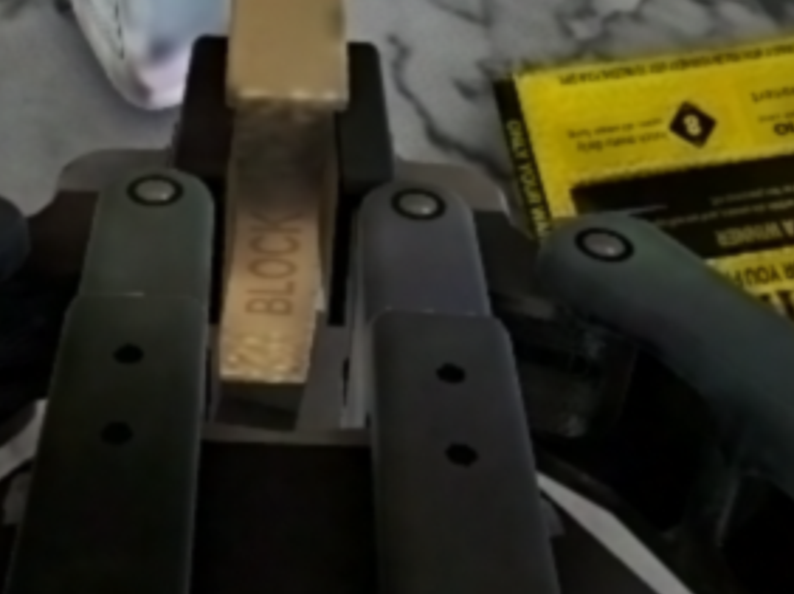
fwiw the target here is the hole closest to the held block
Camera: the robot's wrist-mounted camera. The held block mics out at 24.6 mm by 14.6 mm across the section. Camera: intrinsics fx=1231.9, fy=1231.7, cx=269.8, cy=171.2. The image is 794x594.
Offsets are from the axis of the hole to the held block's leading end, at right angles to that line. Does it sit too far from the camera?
No.
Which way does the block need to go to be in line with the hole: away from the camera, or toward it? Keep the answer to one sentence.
It needs to go away from the camera.
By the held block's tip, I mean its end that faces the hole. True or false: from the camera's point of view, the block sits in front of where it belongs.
True
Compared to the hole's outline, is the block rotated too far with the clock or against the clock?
against
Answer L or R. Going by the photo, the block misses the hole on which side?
R
